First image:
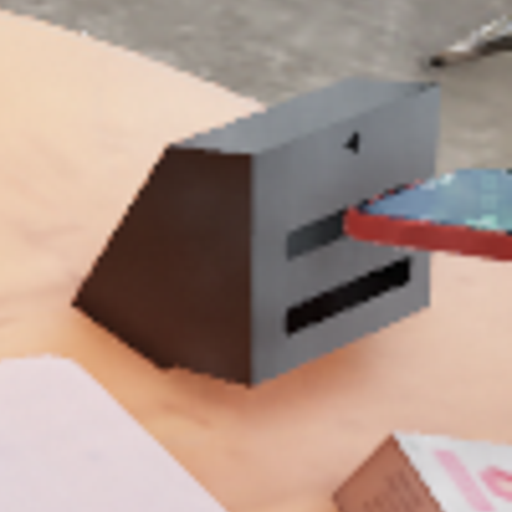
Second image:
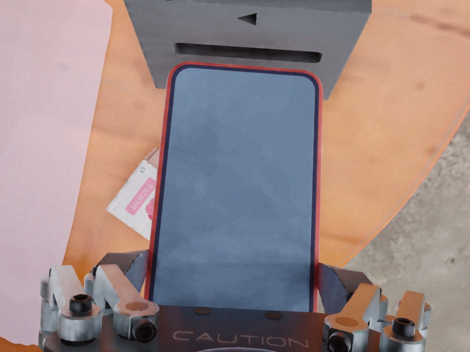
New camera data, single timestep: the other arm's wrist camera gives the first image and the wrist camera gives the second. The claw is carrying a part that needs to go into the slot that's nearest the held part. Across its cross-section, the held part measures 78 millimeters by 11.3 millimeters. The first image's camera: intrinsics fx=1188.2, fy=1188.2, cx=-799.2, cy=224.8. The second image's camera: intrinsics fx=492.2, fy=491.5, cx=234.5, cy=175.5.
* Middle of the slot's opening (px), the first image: (351, 220)
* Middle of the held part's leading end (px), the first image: (396, 200)
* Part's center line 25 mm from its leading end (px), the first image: (477, 210)
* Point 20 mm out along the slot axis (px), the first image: (412, 229)
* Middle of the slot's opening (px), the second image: (247, 53)
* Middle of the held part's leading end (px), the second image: (246, 68)
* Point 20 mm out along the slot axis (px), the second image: (244, 87)
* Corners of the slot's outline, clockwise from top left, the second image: (172, 42), (323, 52), (319, 63), (175, 53)
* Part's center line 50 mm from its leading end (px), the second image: (240, 163)
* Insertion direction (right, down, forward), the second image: [0.07, -0.97, 0.23]
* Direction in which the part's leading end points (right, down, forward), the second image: [0.07, -0.97, 0.24]
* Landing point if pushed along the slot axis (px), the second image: (248, 42)
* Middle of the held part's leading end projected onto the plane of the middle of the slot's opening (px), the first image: (352, 195)
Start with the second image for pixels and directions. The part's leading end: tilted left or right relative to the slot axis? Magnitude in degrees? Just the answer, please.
0°
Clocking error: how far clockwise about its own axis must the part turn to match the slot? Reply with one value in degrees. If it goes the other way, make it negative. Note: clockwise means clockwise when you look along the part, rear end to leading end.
-1
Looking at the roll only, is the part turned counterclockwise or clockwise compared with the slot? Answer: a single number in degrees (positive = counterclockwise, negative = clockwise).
-1
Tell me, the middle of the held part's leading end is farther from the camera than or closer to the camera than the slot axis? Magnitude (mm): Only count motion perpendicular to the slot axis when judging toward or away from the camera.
Closer, 11 mm
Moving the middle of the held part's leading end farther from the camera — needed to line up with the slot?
Yes
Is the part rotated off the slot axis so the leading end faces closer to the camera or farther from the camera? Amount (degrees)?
Farther, 1°
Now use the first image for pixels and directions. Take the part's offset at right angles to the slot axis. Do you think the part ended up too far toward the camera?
Yes
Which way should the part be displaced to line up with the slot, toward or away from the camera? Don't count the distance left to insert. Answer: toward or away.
away
